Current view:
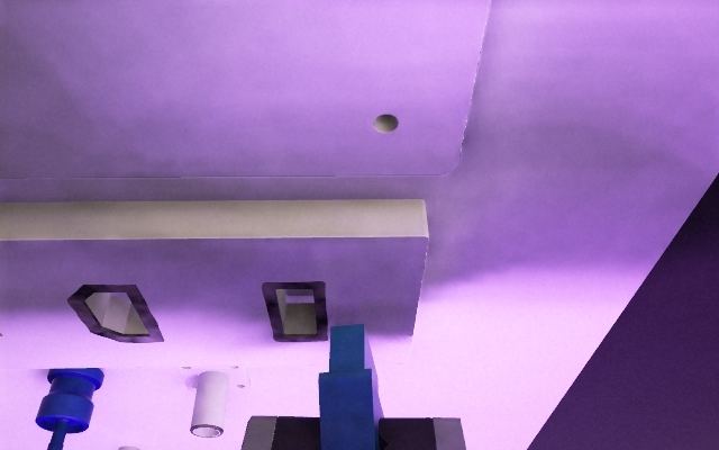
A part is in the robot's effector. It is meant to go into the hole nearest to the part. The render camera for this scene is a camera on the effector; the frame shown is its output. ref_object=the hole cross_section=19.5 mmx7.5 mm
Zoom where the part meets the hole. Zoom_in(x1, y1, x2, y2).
zoom_in(220, 220, 450, 450)
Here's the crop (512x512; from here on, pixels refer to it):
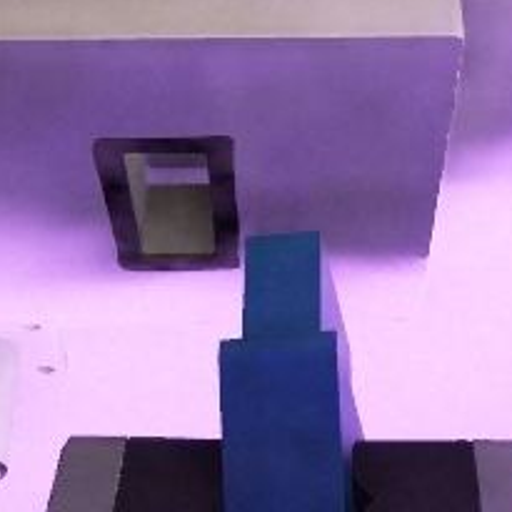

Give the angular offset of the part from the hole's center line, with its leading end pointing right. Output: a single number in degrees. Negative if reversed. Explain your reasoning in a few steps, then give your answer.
Leading end at (301,297)
10 mm back along its center line: (300,399)
If it were straight, that would be at (302,407)
The difference has a component of 3.3 px left
At about 11.95 px/mm, that's 3.3 / 11.95 = 0.3 mm
Its back end leans asin(0.3 / 10) = 2° that way, so its leading end points right
Final answer: 2

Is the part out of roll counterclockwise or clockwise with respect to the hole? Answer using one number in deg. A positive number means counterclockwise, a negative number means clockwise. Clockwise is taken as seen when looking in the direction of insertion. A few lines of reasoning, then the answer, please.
Across its leading end, its midline runs from (265,300) to (336,294)
Matched to the hole, that would run from (265,297) to (337,297)
So it's rolled about 10° counterclockwise
Final answer: 10

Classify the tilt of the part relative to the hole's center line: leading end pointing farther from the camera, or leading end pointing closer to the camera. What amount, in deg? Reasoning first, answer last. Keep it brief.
If it were straight, the part would be seen about 64° from end-on
It's seen about 56° from end-on
Its back end leans 64 - 56 = 8° closer to the camera, so its leading end points farther from the camera
Final answer: Farther, 8°

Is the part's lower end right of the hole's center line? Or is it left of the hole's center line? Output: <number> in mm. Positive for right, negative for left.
11.8

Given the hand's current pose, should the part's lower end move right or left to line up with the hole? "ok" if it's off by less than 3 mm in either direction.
Left

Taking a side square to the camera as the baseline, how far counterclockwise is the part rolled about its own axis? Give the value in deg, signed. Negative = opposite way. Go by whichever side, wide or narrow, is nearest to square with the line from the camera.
10
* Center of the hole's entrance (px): (172,209)
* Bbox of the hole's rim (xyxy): [120, 152, 217, 260]
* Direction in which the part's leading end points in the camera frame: [0.00, -0.69, 0.73]
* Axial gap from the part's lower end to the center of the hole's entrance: 8.9 mm
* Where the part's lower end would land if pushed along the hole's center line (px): (299,209)
